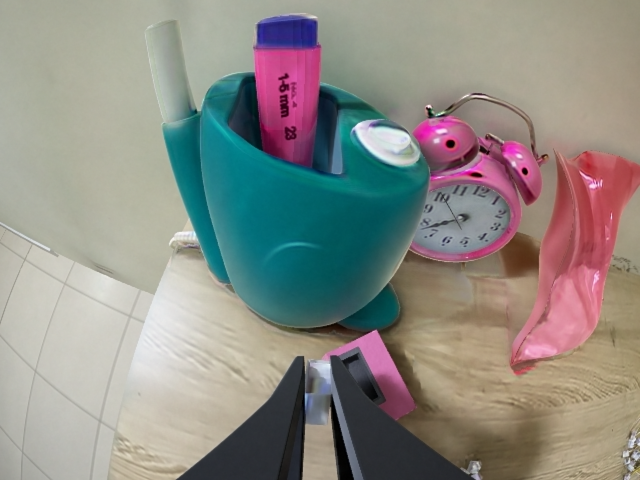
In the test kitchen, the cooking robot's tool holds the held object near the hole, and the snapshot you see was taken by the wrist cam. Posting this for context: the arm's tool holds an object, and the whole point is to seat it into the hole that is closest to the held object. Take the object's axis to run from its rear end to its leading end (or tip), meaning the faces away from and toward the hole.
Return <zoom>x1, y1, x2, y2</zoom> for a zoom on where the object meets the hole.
<zoom>190, 230, 440, 480</zoom>
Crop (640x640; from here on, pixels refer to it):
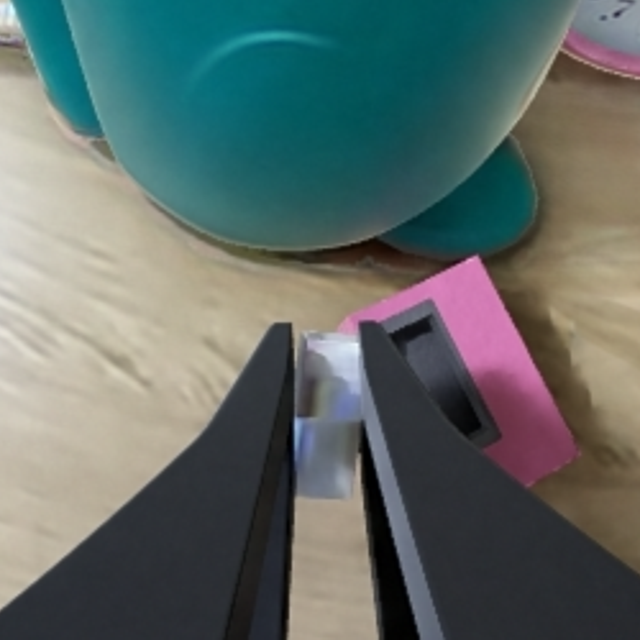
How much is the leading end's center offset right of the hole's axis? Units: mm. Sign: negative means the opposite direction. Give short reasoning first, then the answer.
Leading end at (322, 409), hole at (437, 383)
Gap along the axis ≈ 27.0 mm
Pushed straight in, it lands at (313, 407)
Its miss has a component of 124.4 px left
Scale that way ≈ 5.1 px/mm
Offset = 124.4 / 5.1 = 24.4 mm
Final answer: -24.4
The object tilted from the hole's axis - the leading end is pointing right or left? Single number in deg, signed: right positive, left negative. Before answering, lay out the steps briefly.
Leading end at (322, 409)
10 mm back along its center line: (332, 430)
If it were straight, that would be at (326, 411)
The difference has a component of 6.6 px right
At about 6.98 px/mm, that's 6.6 / 6.98 = 0.9 mm
Its rear end leans asin(0.9 / 10) = 5° that way, so its leading end points left
Final answer: -5
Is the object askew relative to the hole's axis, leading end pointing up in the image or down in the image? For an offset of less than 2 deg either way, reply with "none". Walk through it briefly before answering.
Leading end at (322, 409)
10 mm back along its center line: (332, 430)
If it were straight, that would be at (326, 411)
The difference has a component of 19.3 px down in the image
At about 6.64 px/mm, that's 19.3 / 6.64 = 2.9 mm
Its rear end leans asin(2.9 / 10) = 17° that way, so its leading end points up in the image
Final answer: up
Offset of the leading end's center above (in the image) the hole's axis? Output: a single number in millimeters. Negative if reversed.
-4.3
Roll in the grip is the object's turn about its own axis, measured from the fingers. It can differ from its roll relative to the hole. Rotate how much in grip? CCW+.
+8°
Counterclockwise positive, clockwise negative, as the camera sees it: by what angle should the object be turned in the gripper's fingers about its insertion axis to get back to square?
8°
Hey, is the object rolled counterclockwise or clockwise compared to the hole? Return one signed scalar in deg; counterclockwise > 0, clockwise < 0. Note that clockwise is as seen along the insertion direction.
-30
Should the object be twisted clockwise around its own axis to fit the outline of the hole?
no
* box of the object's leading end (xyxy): [281, 329, 363, 483]
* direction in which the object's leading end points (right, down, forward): [-0.16, 0.22, 0.96]
